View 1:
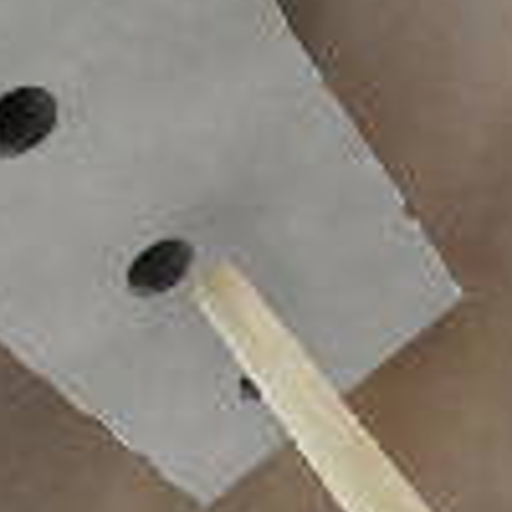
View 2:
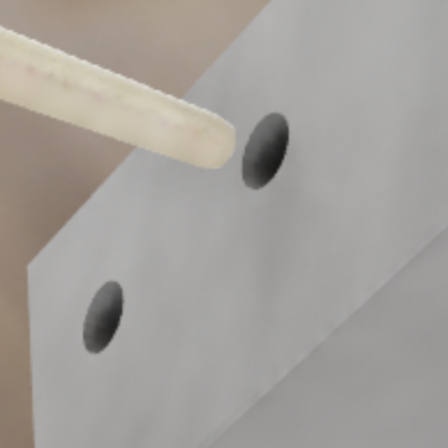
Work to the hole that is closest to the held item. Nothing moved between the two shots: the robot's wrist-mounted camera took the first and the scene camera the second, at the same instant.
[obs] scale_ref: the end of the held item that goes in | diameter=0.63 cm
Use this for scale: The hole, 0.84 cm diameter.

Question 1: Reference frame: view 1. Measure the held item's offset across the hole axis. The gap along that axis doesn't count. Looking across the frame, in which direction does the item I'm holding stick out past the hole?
To the right.
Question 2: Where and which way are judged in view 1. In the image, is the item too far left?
No
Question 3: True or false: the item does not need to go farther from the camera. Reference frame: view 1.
False
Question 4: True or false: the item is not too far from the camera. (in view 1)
True
